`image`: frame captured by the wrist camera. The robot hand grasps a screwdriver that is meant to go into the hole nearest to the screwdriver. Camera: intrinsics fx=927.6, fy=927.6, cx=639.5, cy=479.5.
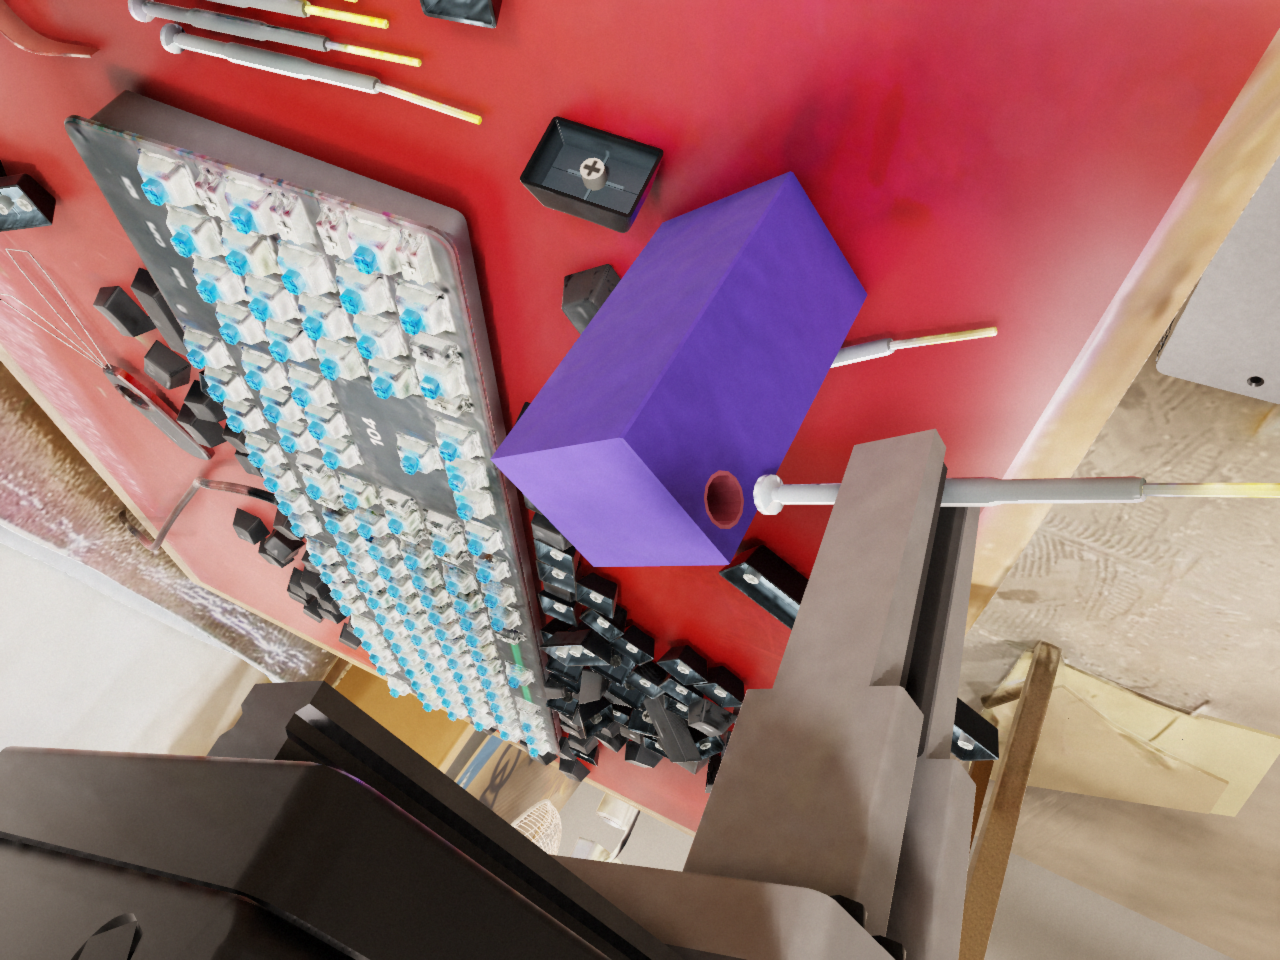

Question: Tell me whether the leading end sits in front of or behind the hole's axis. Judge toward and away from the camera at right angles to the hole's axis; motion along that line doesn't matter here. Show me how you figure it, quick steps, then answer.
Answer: Leading end at (764,494), hole at (724,499)
Gap along the axis ≈ 6.5 mm
Pushed straight in, it lands at (736,497)
Its miss has a component of 12.5 px away from the viewer
Scale that way ≈ 3.65 px/mm
Offset = 12.5 / 3.65 = 3.4 mm
Answer: Behind

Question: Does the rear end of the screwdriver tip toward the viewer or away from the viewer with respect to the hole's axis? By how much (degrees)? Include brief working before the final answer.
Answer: If it were straight, the screwdriver would be seen about 51° from end-on
It's seen about 51° from end-on
Its rear end leans 51 - 51 = 0°
Answer: 0°

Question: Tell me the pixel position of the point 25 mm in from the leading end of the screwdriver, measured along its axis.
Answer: (888,493)

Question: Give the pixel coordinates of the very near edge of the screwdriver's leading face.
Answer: (751,495)

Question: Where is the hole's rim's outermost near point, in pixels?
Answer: (707,501)

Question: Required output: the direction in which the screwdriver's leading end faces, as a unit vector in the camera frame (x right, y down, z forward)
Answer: [-0.69, 0.02, 0.72]

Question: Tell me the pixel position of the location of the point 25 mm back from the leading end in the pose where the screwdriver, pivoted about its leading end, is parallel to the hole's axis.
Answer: (887,484)
